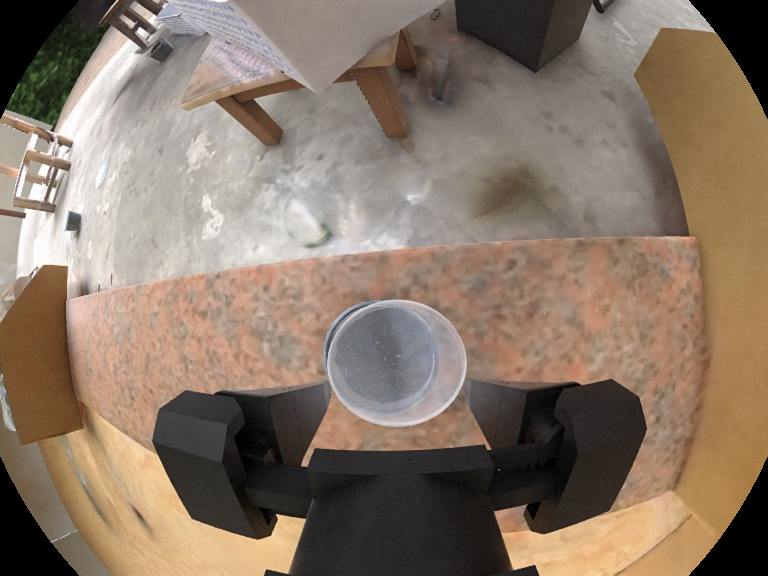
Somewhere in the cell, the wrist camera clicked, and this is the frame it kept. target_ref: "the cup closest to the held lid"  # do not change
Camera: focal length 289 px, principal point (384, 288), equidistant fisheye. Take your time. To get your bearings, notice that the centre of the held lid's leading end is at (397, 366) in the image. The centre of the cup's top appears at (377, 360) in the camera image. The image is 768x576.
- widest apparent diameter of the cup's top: 119 px
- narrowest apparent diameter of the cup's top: 112 px
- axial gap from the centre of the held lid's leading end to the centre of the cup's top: 1.29 cm
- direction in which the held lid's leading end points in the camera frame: [0.04, -0.16, 0.99]
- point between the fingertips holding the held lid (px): (398, 386)
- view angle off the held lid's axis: 25°
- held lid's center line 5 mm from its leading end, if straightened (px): (395, 368)
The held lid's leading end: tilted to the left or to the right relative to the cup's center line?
left
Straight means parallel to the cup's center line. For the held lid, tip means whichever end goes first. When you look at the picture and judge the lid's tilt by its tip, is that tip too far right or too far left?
The tip is too far left.
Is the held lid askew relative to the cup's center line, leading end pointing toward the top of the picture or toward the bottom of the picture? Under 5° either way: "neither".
up
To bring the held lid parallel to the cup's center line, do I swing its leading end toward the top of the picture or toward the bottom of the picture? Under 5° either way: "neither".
down
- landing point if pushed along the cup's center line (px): (400, 362)
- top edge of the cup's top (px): (377, 299)
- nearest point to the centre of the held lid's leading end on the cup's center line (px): (372, 365)
